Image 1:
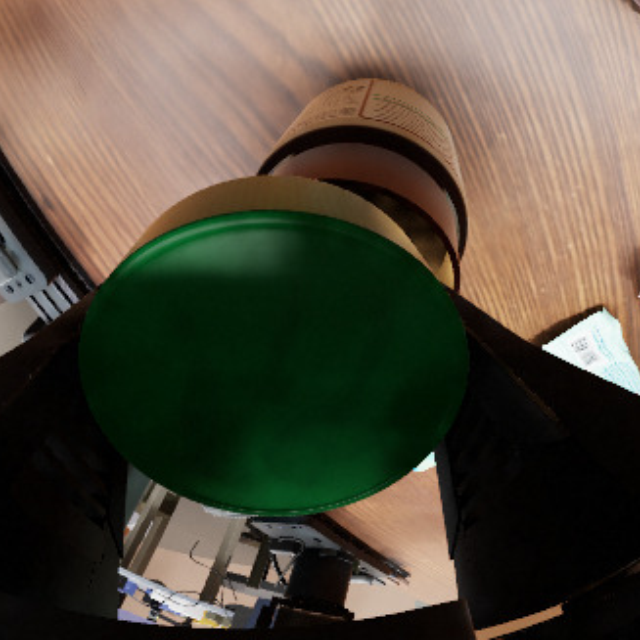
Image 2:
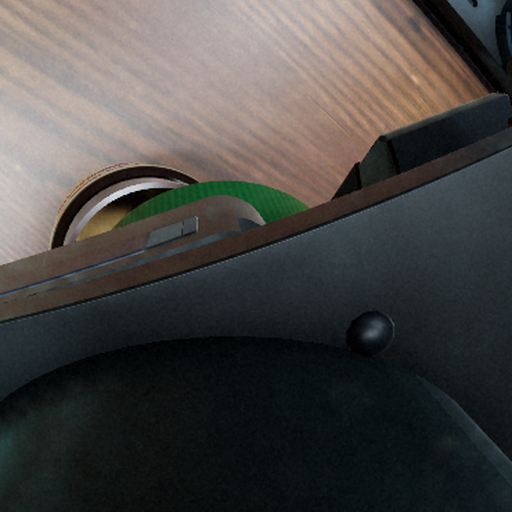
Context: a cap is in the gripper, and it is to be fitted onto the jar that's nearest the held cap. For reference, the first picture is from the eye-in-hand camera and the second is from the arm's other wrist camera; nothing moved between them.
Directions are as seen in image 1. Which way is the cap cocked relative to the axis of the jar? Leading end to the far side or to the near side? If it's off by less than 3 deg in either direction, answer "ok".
far side
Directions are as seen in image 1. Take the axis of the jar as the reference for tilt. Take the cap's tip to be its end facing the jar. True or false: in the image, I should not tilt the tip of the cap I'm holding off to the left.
True
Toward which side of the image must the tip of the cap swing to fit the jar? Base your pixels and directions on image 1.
Right
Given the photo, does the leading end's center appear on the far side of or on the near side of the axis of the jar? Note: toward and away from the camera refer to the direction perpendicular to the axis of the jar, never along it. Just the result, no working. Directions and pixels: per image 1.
near side
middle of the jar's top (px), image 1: (340, 285)
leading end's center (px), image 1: (274, 334)
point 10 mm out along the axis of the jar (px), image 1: (333, 312)
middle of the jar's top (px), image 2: (160, 279)
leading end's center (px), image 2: (218, 298)
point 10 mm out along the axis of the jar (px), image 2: (167, 288)
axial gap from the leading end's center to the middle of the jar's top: 23.2 mm
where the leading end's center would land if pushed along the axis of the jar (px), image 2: (196, 277)
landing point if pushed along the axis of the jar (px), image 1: (300, 268)
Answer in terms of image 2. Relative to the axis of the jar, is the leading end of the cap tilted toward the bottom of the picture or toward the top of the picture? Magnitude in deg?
up, 20 deg
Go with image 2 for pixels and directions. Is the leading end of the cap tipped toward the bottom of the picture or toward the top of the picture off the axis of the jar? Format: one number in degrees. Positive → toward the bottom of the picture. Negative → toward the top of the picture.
-20
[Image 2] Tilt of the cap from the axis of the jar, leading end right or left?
right
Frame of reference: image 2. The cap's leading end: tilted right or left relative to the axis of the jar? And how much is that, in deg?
right, 10 deg
